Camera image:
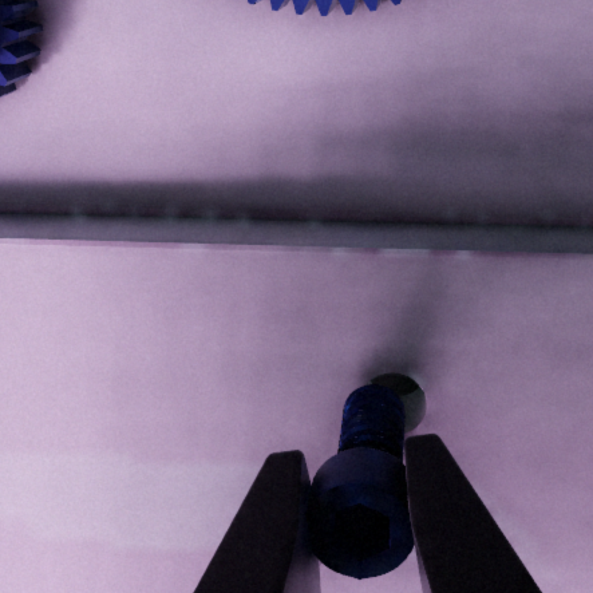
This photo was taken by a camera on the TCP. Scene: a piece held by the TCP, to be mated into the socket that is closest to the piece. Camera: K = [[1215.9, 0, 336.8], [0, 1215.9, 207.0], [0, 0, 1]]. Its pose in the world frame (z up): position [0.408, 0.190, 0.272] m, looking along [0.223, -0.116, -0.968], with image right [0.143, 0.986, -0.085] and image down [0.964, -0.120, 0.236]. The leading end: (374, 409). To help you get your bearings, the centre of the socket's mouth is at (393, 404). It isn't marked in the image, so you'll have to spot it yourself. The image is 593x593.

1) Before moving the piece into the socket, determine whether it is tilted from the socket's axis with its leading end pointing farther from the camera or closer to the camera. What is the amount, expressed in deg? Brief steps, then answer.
If it were straight, the piece would be seen about 23° from end-on
It's seen about 28° from end-on
Its tail end leans 28 - 23 = 5° farther from the camera, so its leading end points closer to the camera
Answer: closer, 5°
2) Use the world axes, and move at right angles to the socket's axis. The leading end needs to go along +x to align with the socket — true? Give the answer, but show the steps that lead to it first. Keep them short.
Move right ≈ 2.4 mm, along [0.25, 0.97, 0.00]
Move farther from the camera ≈ 0.2 mm, along [0.97, -0.25, 0.00]
x: 2.4 × 0.25 + 0.2 × 0.97 = 0.8 mm
Answer: yes
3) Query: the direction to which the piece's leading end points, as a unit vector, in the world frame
[-0.09, 0.01, -1.00]
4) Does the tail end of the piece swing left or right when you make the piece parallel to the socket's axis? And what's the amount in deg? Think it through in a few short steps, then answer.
Leading end at (374, 409)
20 mm back along its center line: (365, 489)
If it were straight, that would be at (365, 476)
The difference has a component of 1.7 px right
At about 8.4 px/mm, that's 1.7 / 8.4 = 0.2 mm
Its tail end leans asin(0.2 / 20) = 1° that way, so its leading end points left
Answer: left, 1°
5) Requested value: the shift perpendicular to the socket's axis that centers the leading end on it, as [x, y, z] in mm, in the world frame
[0.8, 2.3, 0.0]
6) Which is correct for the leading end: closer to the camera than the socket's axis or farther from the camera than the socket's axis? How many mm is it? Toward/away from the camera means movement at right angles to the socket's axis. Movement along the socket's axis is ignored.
closer, 0.2 mm
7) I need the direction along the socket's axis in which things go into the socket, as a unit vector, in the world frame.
[0.00, 0.00, -1.00]
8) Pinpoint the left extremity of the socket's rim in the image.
(360, 400)
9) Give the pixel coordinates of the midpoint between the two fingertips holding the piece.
(349, 473)
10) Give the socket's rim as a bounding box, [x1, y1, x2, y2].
[360, 373, 425, 434]
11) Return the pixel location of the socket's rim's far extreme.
(389, 434)
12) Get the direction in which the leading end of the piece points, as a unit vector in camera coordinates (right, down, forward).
[0.08, -0.32, 0.94]
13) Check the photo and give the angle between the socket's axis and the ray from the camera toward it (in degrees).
23°
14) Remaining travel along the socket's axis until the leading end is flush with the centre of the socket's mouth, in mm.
2.9 mm
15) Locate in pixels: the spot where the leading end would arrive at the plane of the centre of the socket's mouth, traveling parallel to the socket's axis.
(375, 401)
